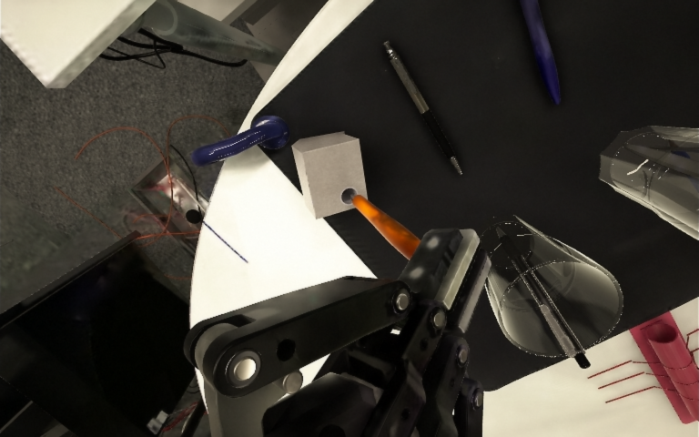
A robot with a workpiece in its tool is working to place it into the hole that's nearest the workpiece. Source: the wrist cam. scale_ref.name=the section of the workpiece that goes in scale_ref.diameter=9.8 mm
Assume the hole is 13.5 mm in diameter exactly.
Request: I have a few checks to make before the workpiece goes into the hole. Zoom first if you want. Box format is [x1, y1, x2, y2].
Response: [310, 130, 410, 230]
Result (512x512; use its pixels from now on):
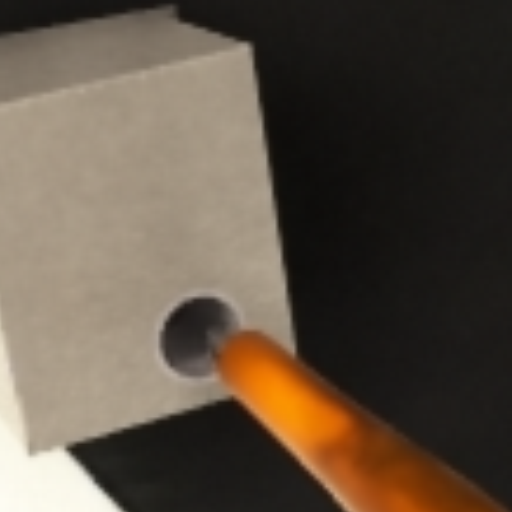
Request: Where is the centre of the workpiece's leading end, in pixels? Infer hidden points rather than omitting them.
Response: (214, 332)
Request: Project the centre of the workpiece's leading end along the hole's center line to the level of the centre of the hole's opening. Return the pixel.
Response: (207, 327)
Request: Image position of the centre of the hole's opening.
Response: (200, 337)
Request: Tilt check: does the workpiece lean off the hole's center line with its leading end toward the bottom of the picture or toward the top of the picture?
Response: down
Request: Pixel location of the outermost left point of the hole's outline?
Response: (160, 342)
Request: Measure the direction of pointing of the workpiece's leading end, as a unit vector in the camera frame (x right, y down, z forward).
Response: [-0.28, -0.31, 0.91]
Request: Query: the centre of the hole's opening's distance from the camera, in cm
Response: 26.2 cm
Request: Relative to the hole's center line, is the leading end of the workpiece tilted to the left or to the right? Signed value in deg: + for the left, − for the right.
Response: -4
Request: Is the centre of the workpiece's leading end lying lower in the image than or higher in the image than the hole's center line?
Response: higher
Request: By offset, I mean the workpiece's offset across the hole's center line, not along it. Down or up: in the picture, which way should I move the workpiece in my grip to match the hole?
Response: down
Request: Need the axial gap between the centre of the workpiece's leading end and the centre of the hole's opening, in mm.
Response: 3.0
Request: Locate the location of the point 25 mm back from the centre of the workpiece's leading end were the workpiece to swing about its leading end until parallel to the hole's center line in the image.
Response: (276, 380)
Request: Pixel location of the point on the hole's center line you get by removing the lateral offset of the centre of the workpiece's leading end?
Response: (207, 342)
